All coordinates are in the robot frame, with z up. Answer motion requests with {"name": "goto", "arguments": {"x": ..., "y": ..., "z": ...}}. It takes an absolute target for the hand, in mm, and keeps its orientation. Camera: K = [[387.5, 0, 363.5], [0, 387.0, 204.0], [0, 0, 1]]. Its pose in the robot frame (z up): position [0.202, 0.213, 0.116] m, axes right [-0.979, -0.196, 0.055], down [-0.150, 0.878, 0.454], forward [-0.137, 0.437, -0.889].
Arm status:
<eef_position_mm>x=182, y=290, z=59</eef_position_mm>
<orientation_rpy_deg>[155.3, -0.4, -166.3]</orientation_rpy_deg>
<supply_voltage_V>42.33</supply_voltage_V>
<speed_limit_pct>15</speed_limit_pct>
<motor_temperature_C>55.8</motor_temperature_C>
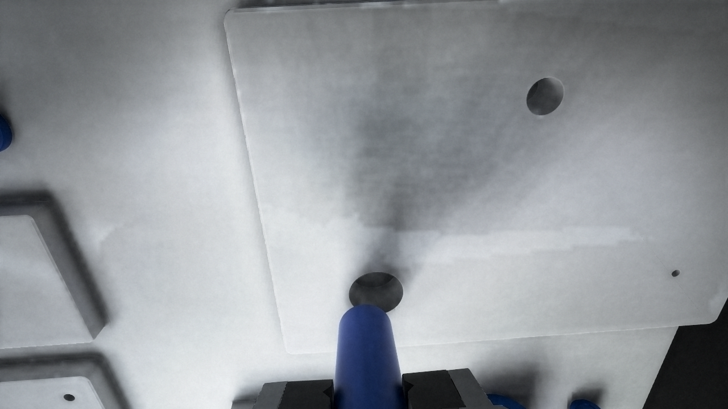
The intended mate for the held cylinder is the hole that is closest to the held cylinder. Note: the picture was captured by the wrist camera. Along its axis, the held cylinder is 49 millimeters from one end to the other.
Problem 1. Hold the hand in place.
{"name": "goto", "arguments": {"x": 182, "y": 290, "z": 59}}
